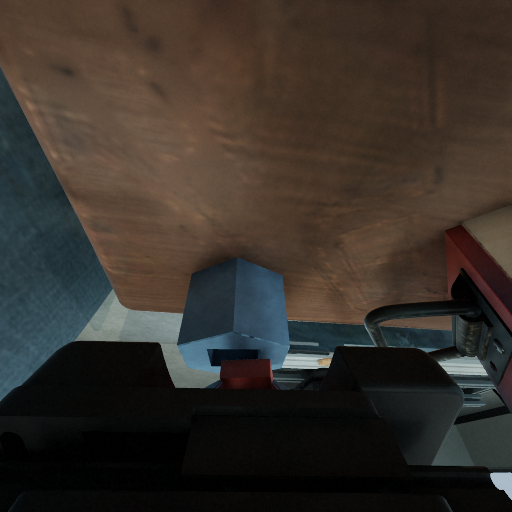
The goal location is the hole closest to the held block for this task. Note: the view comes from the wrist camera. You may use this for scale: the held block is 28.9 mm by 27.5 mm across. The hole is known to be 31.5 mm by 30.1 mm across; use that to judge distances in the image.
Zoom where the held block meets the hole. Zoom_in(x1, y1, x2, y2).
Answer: zoom_in(180, 280, 330, 430)
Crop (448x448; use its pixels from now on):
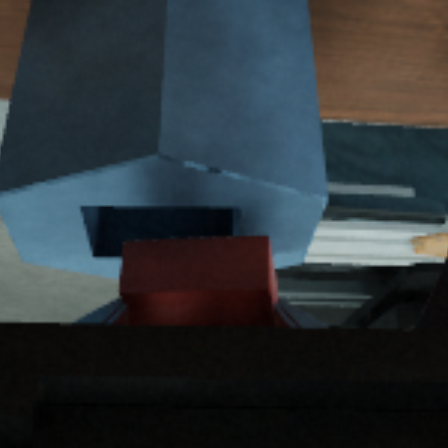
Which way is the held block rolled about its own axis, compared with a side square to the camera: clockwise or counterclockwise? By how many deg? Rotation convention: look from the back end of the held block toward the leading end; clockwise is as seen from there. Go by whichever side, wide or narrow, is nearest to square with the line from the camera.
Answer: counterclockwise, 8 deg
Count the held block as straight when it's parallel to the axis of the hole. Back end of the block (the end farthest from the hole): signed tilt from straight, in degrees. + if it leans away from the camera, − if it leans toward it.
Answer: -3°
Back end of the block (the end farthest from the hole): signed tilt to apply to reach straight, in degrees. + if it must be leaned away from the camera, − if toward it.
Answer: 3°
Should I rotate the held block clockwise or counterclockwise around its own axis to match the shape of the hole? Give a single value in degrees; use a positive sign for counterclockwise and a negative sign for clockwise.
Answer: -9
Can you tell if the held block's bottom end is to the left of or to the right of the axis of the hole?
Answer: right
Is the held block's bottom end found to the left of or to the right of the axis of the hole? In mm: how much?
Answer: right, 8.9 mm
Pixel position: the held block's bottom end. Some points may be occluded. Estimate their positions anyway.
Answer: (204, 262)
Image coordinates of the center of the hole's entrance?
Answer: (162, 234)
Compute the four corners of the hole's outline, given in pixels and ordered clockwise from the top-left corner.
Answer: (79, 206), (242, 207), (233, 258), (93, 258)
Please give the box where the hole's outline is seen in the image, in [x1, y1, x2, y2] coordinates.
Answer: [79, 206, 242, 258]
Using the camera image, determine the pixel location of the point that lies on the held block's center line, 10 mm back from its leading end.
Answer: (203, 314)
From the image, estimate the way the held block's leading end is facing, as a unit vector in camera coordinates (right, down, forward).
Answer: [0.01, -0.71, 0.71]
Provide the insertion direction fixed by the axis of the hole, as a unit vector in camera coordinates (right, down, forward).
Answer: [-0.01, -0.74, 0.67]
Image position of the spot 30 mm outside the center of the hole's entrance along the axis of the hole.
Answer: (154, 402)
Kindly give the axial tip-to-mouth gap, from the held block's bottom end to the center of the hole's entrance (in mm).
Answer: 4.9 mm
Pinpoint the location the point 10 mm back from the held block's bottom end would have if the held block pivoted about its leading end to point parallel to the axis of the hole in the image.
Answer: (204, 315)
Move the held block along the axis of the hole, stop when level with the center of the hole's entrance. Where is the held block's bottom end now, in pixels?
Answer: (204, 238)
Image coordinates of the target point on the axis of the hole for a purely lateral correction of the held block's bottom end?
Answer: (161, 258)
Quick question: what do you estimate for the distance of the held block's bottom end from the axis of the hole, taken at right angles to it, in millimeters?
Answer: 9.2 mm
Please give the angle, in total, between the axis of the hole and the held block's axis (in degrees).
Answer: 3 deg
